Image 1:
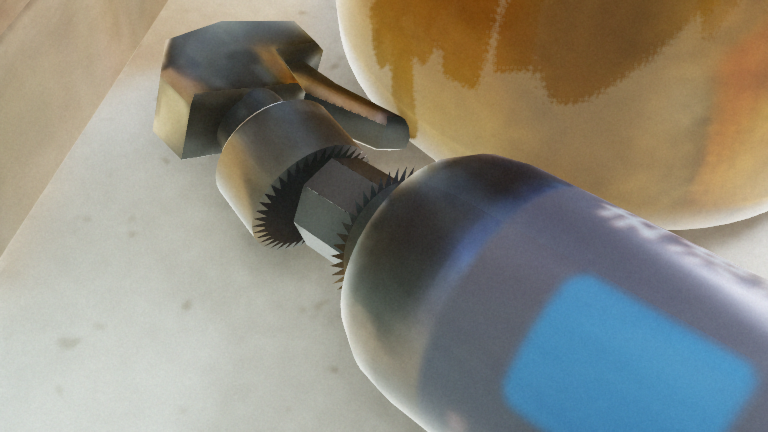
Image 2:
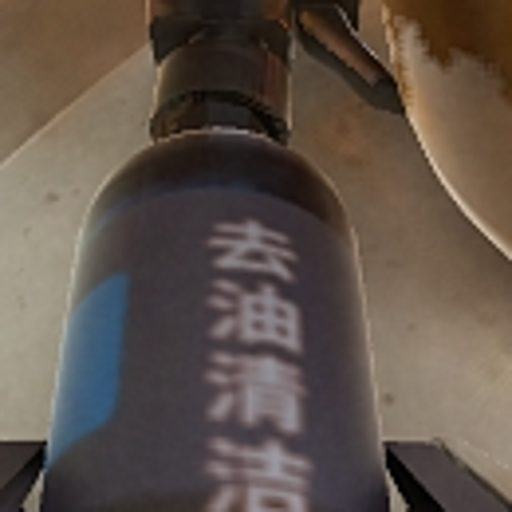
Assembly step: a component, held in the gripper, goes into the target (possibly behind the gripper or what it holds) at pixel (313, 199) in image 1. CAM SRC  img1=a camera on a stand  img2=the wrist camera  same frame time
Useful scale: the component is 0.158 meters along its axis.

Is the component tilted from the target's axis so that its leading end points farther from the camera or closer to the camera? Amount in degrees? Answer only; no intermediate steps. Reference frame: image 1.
10° farther

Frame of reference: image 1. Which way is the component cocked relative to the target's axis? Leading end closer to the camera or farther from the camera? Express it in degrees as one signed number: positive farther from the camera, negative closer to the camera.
+10

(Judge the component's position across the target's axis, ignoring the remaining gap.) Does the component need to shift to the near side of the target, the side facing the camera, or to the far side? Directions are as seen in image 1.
far

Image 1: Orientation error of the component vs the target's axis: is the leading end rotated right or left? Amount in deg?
14° left
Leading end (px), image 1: [332, 201]
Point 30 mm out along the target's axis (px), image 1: [396, 300]
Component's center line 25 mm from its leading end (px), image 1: [419, 256]
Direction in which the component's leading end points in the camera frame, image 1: [-0.69, -0.43, 0.58]
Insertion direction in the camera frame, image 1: [-0.58, -0.67, 0.47]
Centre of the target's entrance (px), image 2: [220, 134]
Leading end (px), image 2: [218, 141]
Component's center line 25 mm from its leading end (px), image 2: [217, 215]
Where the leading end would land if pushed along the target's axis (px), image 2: [220, 122]
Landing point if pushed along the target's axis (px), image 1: [319, 185]

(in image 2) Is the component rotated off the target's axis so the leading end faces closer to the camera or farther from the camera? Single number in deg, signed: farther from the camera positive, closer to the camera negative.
+16
